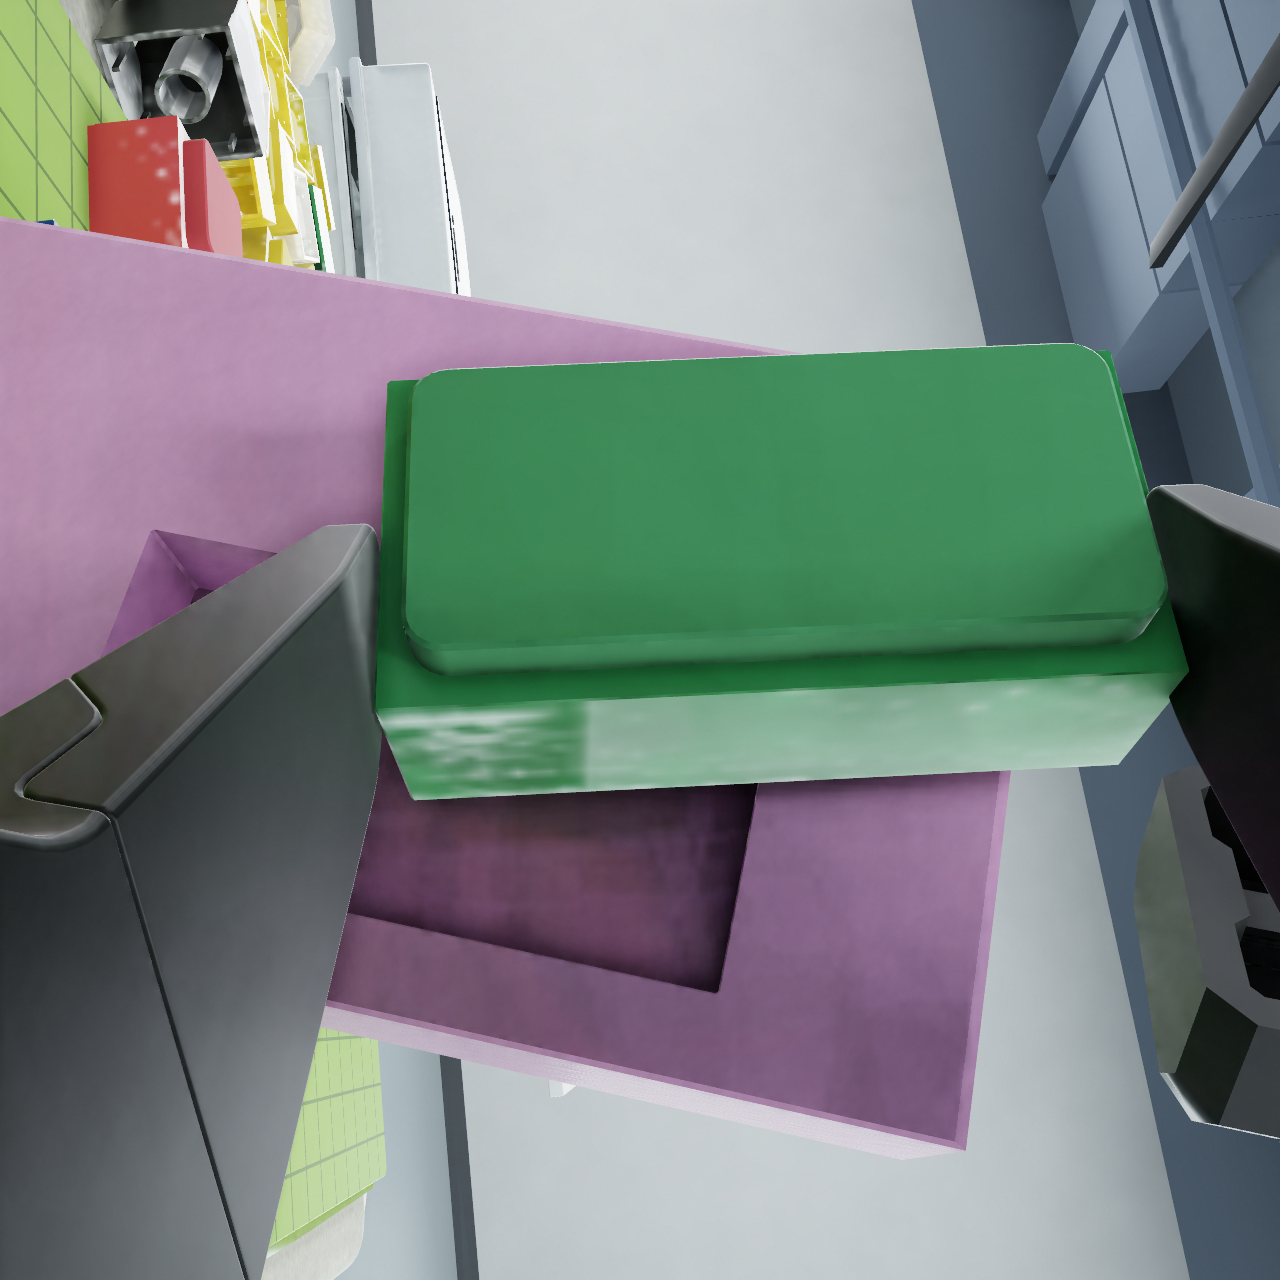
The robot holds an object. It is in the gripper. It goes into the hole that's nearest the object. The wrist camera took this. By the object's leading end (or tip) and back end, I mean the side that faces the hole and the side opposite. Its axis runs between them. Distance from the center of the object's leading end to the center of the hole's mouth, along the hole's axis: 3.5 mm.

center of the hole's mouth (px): (414, 744)
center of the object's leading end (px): (751, 626)
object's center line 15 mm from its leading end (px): (764, 543)
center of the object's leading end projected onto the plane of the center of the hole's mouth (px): (749, 640)
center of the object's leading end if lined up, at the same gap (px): (408, 732)
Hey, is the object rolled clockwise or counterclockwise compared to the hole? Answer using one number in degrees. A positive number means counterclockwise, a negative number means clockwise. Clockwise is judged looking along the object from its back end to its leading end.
+15
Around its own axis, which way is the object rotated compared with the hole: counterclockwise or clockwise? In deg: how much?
counterclockwise, 15 degrees
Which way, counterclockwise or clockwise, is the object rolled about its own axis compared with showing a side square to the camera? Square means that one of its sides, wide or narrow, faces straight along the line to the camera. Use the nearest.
counterclockwise
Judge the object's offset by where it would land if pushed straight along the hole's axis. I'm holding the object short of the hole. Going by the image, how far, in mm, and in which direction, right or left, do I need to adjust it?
33.4 mm, left
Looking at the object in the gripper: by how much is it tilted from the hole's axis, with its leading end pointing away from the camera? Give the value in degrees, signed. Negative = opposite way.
-5
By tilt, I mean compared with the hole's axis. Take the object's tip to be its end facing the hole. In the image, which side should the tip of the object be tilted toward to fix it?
Right
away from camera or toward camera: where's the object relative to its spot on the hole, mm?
away from camera, 4.9 mm
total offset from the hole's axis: 33.7 mm
